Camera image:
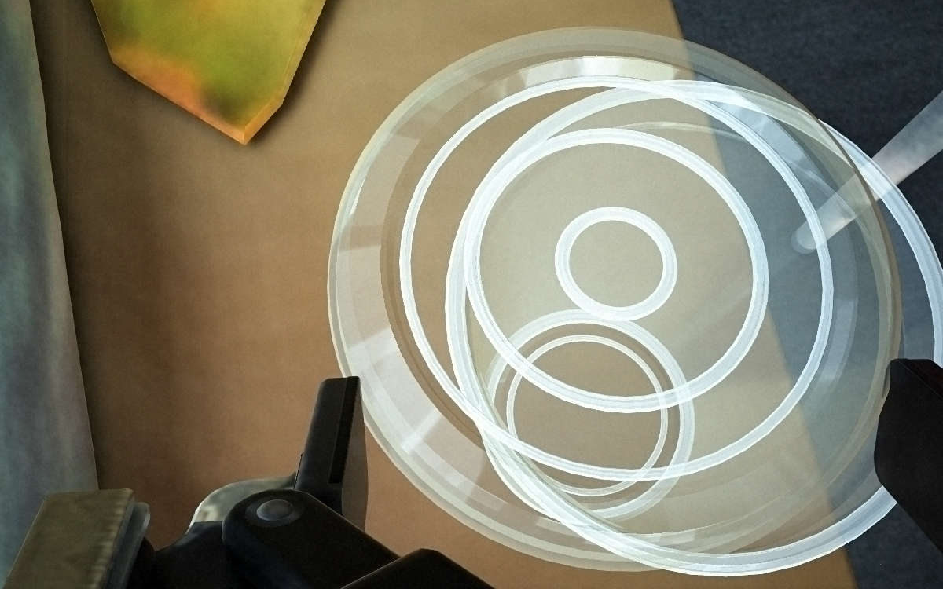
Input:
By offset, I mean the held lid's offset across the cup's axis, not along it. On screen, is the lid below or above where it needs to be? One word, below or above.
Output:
above
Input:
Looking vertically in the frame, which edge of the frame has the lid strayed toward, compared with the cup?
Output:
The top edge
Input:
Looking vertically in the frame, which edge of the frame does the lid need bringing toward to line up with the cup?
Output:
The bottom edge
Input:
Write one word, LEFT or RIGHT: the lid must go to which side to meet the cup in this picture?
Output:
RIGHT
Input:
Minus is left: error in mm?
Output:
-19 mm
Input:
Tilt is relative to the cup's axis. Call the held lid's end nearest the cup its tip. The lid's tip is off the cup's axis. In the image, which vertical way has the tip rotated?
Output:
Down
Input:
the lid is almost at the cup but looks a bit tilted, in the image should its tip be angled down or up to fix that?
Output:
its tip should be angled up.
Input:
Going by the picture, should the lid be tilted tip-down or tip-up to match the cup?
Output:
tip-up
